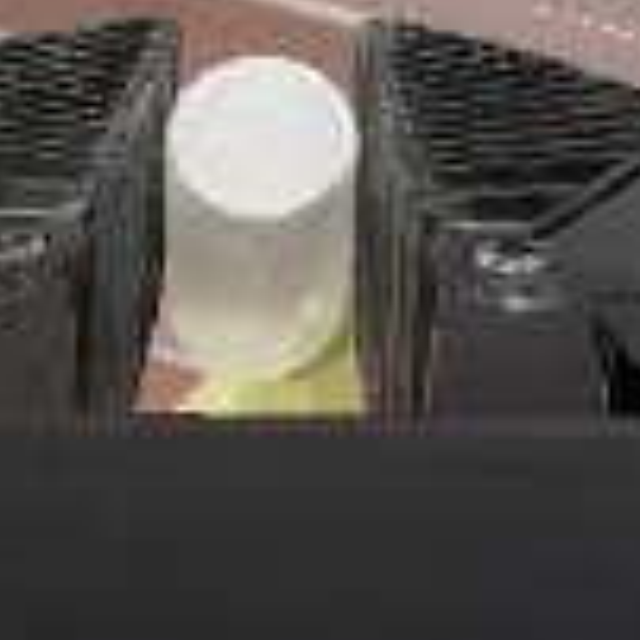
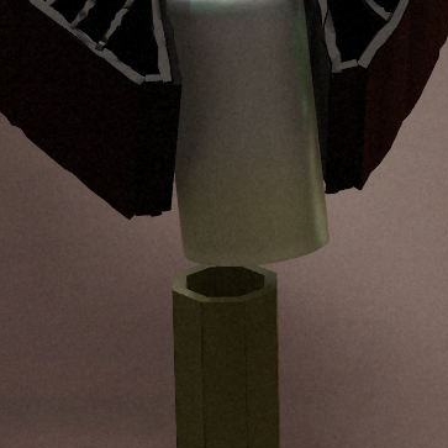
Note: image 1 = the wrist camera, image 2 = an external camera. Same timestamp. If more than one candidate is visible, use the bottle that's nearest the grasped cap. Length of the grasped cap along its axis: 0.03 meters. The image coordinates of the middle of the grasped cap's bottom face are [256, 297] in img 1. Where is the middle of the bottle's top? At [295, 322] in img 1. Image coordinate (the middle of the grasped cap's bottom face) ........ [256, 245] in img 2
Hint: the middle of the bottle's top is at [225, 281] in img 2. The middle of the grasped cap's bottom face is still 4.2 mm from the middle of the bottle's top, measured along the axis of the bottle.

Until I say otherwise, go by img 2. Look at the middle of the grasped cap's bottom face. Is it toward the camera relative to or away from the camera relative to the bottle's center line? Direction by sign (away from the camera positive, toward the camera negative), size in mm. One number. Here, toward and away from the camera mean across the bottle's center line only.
+0.3
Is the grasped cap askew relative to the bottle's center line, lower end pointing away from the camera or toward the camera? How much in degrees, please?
6 degrees toward
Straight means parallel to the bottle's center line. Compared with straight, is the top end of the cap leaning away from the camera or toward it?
Away
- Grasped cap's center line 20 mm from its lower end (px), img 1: [259, 194]
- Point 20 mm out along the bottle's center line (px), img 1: [287, 199]
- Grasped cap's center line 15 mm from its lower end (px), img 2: [241, 113]
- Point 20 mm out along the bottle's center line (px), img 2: [221, 111]
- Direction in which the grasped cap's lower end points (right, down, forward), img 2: [0.12, 0.95, 0.30]
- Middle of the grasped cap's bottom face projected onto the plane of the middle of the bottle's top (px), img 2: [257, 280]
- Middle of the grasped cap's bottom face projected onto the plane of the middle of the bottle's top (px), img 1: [258, 321]
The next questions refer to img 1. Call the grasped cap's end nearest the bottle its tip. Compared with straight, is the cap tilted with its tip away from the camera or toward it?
It's tilted with its tip away from the camera.
